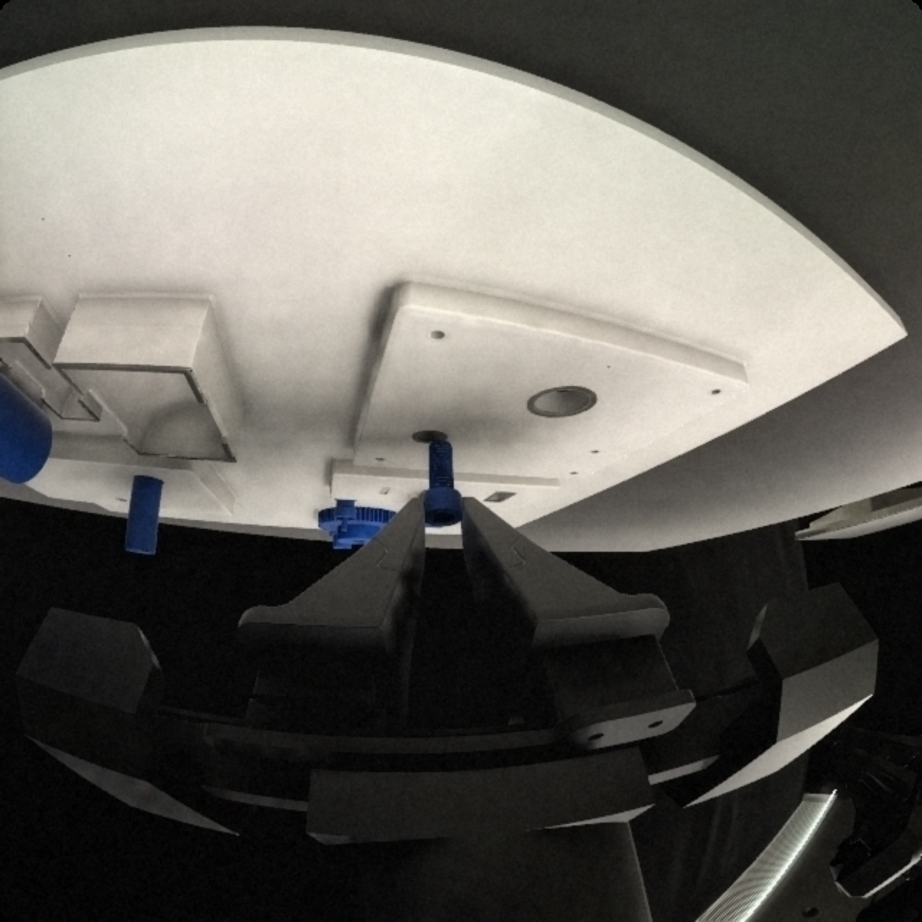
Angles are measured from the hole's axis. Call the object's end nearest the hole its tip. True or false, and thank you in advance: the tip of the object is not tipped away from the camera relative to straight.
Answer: False

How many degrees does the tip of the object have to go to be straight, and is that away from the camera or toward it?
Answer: 16.5°, toward the camera

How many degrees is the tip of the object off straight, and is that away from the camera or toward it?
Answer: 16.5°, away from the camera

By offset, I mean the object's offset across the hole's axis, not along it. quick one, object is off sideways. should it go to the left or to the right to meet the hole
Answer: to the left

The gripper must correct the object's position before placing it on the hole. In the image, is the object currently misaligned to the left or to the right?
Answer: To the right
